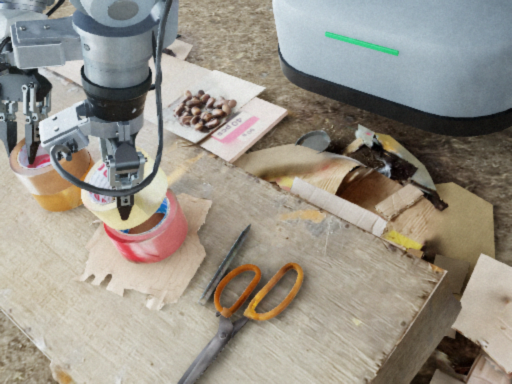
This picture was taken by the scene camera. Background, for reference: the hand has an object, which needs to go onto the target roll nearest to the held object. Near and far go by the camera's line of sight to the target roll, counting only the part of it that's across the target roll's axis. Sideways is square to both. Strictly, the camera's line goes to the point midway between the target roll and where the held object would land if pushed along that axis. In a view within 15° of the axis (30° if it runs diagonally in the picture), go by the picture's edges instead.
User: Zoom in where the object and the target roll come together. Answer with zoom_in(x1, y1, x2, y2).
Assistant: zoom_in(30, 130, 170, 270)
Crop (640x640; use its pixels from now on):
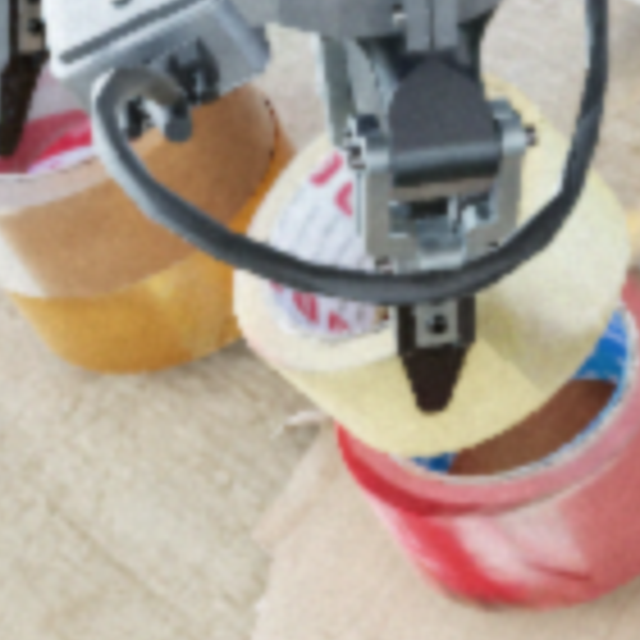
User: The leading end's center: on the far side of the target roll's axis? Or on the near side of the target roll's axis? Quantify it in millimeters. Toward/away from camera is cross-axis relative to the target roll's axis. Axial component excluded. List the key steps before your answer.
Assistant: Leading end at (478, 304), target roll at (504, 373)
Gap along the axis ≈ 13.2 mm
Pushed straight on, it lands at (494, 333)
Its miss has a component of 39.9 px to the far side
Scale that way ≈ 2.43 px/mm
Offset = 39.9 / 2.43 = 16.4 mm
Answer: far side, 16.4 mm
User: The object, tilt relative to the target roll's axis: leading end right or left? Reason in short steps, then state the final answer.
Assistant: Leading end at (478, 304)
10 mm back along its center line: (458, 285)
If it were straight, that would be at (466, 282)
The difference has a component of 8.5 px left
At about 3.58 px/mm, that's 8.5 / 3.58 = 2.4 mm
Its rear end leans asin(2.4 / 10) = 14° that way, so its leading end points right
Answer: right
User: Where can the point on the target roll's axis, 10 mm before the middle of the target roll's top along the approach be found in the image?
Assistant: (492, 351)
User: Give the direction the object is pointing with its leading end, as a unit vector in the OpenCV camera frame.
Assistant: [0.39, 0.54, 0.74]
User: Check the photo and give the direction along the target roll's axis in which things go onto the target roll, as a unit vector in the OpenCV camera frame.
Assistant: [0.18, 0.65, 0.74]
